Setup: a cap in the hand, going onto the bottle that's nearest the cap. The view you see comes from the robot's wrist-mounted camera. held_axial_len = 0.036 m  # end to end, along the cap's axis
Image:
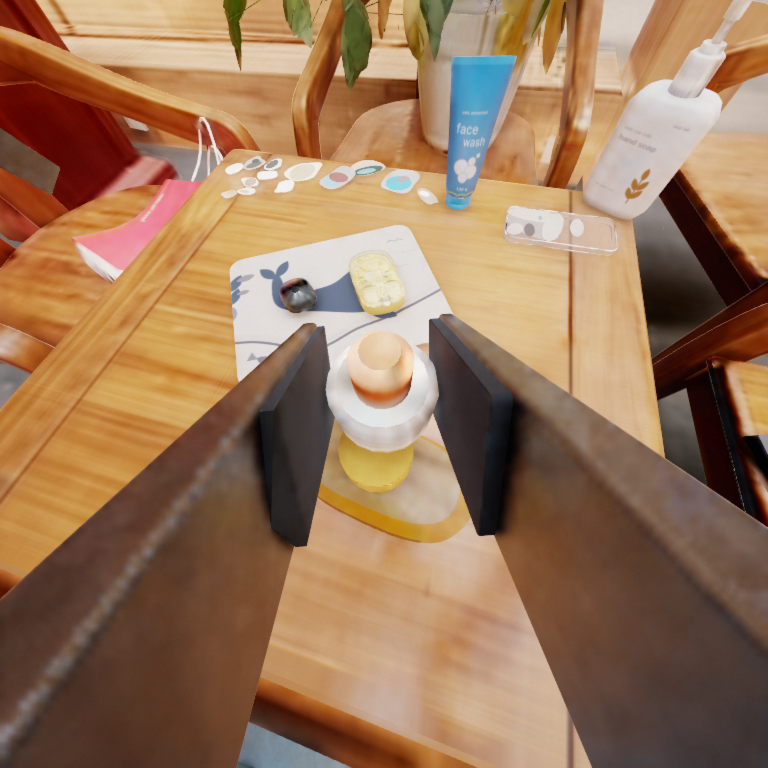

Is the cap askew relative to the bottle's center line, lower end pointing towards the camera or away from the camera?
Away

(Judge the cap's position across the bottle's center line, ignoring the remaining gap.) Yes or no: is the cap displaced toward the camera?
No

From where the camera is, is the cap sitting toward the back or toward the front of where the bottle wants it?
back
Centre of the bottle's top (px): [375, 447]
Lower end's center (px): [383, 404]
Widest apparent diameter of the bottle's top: 77 px
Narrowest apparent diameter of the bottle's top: 73 px
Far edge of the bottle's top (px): [370, 411]
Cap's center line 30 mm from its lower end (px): [380, 363]
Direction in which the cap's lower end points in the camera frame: [0.02, 0.38, 0.92]
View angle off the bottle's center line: 15.2 deg
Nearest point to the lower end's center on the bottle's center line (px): [374, 440]
